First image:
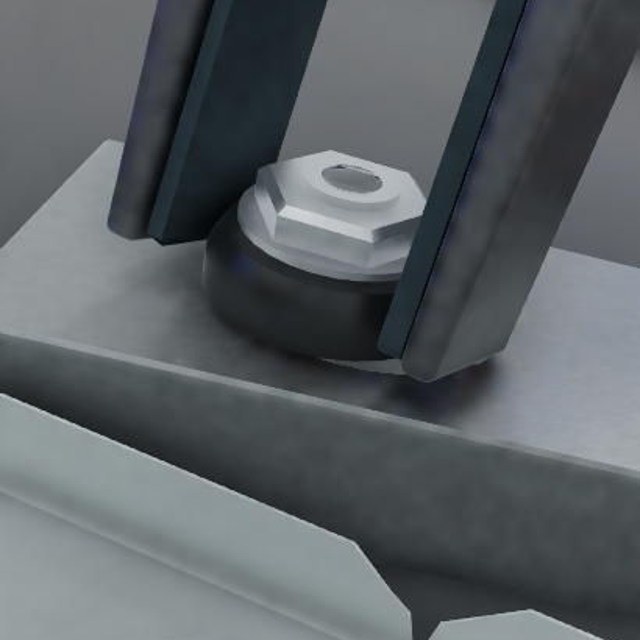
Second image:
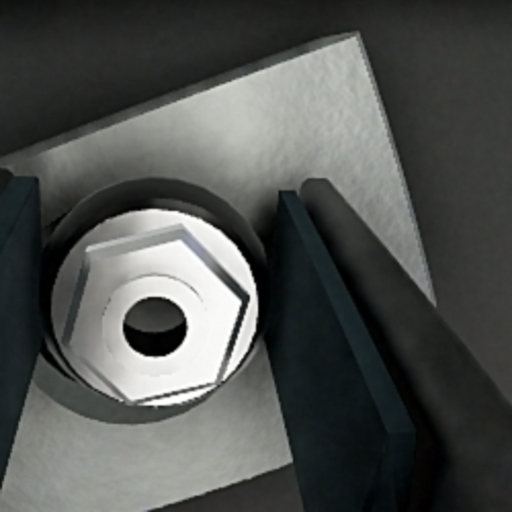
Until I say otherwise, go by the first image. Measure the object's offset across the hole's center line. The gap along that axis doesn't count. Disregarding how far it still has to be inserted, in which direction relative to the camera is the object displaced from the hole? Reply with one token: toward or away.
toward
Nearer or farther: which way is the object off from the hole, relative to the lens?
Nearer
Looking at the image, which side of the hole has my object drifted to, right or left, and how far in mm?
Left, 5 mm
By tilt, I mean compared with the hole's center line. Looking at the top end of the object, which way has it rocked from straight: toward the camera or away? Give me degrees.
Toward the camera, 4°
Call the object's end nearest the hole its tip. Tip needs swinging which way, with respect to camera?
Toward the camera.
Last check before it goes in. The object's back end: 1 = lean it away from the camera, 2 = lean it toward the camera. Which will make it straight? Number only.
1
